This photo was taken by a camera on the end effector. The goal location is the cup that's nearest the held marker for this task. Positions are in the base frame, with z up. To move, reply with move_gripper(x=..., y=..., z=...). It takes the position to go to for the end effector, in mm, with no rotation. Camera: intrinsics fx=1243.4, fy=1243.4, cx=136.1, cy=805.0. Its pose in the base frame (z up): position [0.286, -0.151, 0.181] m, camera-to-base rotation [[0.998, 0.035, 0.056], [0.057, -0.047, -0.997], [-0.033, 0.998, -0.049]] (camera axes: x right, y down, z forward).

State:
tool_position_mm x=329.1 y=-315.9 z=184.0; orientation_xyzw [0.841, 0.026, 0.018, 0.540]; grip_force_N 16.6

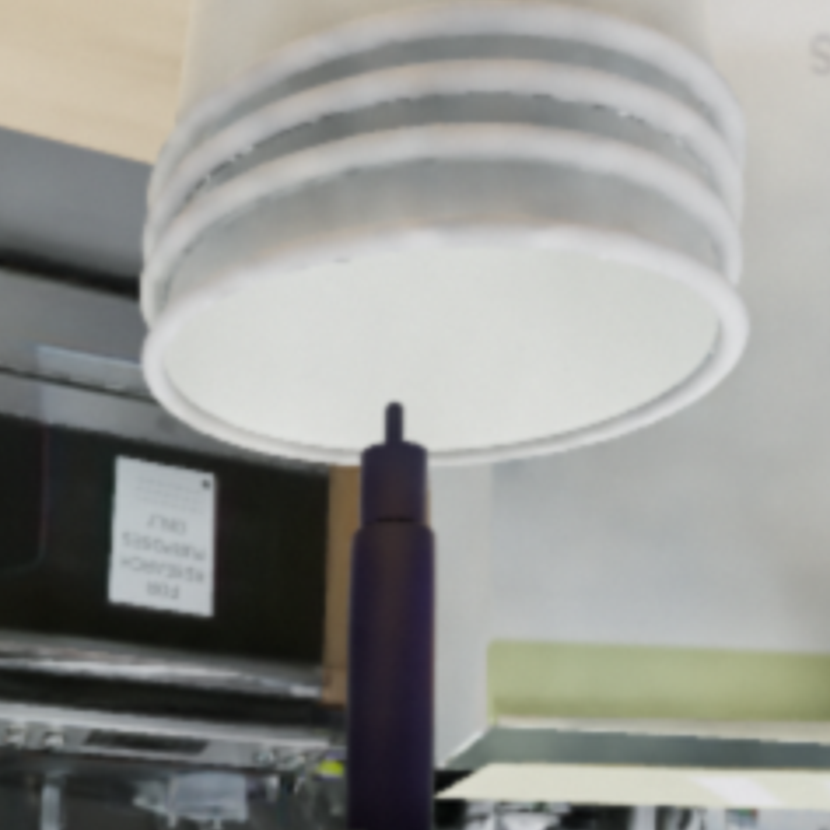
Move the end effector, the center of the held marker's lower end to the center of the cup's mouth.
move_gripper(x=333.5, y=-315.1, z=180.7)
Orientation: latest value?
[0.841, 0.026, 0.018, 0.540]
